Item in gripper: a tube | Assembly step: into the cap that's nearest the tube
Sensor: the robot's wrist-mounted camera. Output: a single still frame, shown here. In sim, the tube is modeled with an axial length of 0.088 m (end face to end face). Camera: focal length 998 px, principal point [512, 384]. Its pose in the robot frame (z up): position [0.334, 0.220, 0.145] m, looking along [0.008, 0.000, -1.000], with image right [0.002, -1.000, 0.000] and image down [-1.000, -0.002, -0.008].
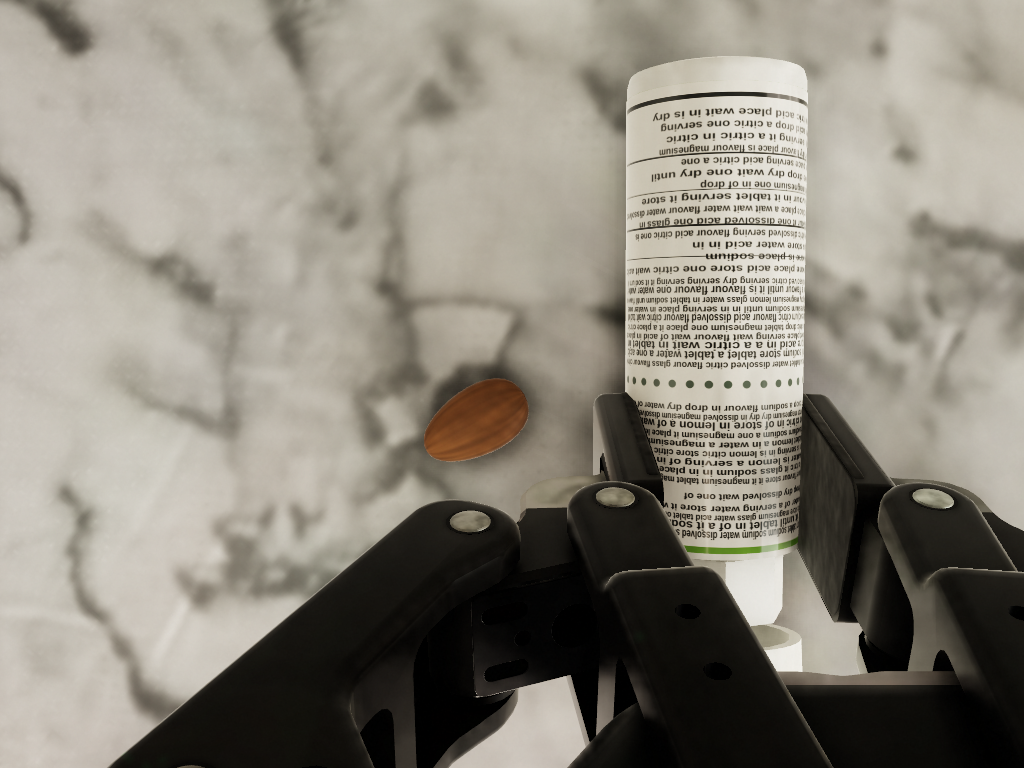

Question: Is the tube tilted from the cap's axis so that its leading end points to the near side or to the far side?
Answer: Far side
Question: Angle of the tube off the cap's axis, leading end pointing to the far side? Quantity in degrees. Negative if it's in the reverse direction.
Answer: 7
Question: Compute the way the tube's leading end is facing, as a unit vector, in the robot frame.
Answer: [-1.00, -0.01, -0.08]
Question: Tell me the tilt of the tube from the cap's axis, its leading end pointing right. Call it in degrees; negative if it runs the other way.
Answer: -1
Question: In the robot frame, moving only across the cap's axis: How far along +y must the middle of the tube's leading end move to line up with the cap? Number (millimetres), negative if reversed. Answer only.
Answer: -0.4
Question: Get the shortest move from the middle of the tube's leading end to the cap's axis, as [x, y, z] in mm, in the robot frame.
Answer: [0.0, -0.4, -0.3]
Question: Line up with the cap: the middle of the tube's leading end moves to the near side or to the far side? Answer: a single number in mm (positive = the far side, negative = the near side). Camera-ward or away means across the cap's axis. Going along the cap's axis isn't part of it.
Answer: 0.4
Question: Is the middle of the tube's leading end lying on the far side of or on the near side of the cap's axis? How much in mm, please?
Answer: 0.4 mm to the near side
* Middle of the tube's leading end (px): [711, 607]
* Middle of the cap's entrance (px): [713, 633]
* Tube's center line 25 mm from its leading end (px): [712, 460]
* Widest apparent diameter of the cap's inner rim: 150 px
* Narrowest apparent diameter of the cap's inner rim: 30 px
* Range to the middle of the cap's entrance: 17.7 cm
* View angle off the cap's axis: 79 degrees
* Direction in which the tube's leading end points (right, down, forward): [0.00, 1.00, 0.07]
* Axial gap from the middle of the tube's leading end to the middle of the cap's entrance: 4.3 mm
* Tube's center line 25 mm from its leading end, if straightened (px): [710, 459]
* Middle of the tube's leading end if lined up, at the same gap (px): [712, 607]
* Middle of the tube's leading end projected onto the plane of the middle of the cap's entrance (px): [711, 633]
